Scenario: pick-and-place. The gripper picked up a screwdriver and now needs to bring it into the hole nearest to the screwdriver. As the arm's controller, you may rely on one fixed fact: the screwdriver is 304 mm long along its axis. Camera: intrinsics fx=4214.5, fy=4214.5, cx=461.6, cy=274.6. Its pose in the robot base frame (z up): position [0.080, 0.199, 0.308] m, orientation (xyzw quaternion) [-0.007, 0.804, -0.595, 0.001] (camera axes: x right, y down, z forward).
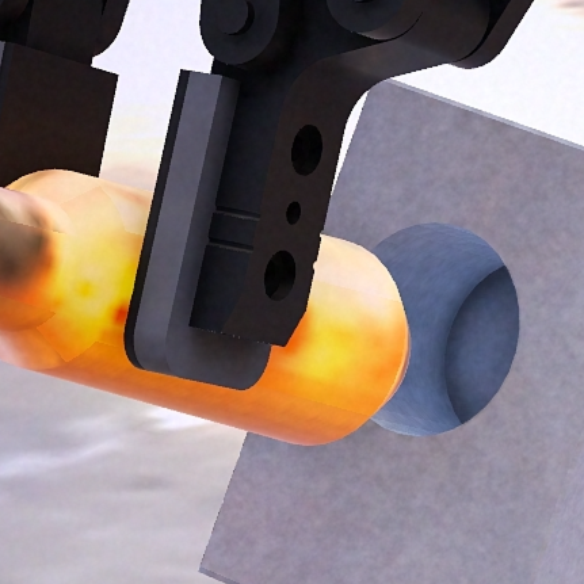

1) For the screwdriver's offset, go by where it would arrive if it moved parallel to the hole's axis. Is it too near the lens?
Yes

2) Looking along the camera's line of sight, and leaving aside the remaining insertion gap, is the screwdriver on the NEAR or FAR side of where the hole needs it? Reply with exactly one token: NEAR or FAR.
NEAR

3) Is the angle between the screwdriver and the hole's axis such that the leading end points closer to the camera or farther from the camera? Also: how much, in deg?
closer, 4 degrees

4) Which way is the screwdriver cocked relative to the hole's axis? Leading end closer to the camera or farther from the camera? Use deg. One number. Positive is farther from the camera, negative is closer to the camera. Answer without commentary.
-4
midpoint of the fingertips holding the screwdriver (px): (100, 303)

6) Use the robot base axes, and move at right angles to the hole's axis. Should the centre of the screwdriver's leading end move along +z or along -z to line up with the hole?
+z

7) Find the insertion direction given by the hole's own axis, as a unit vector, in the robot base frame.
[-0.45, -0.80, -0.38]
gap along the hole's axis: 25 mm
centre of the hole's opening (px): (426, 329)
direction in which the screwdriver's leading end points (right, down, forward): [0.53, 0.15, 0.84]

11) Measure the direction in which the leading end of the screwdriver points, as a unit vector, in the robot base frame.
[-0.52, -0.76, -0.38]
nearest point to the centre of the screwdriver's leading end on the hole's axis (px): (342, 306)
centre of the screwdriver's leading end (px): (357, 351)
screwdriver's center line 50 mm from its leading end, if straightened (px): (170, 303)

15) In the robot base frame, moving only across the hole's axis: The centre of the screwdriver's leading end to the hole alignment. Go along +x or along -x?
+x
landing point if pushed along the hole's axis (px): (440, 372)
